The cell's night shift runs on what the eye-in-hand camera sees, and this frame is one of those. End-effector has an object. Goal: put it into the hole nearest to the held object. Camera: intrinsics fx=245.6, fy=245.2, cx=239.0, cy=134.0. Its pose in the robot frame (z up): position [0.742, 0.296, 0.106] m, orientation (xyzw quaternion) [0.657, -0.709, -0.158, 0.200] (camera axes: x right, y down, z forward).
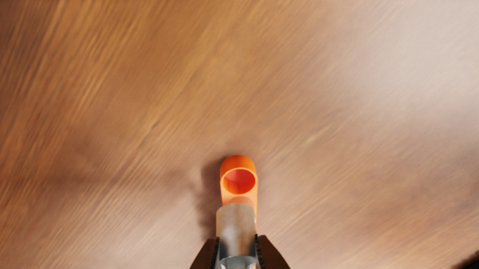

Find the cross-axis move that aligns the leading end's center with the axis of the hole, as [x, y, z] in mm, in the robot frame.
[-0.3, -3.2, 0.0]
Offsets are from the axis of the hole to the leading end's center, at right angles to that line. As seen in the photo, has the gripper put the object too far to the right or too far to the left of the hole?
It has put it too far to the left.
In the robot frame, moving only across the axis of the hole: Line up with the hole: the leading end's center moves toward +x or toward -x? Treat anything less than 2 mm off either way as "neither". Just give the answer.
neither
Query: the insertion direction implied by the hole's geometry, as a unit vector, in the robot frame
[0.00, 0.00, -1.00]
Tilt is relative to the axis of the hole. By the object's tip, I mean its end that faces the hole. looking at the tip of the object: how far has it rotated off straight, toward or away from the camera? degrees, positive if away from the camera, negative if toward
-14°
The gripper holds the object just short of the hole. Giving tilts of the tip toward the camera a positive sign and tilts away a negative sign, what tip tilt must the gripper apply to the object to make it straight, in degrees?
-14°
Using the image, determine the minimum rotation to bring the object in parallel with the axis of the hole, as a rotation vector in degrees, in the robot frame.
[1, 14, 0]
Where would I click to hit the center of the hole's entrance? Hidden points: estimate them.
(239,182)
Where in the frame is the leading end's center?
(234,212)
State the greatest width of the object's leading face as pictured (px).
37 px
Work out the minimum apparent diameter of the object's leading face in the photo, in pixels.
19 px
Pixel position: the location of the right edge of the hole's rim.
(255,180)
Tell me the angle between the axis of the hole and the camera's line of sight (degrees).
40 degrees
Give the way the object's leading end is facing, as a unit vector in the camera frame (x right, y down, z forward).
[-0.08, -0.68, 0.73]
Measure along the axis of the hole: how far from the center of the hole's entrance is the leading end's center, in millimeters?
19 mm
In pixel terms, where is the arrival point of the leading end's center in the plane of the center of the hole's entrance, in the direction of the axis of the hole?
(232,182)
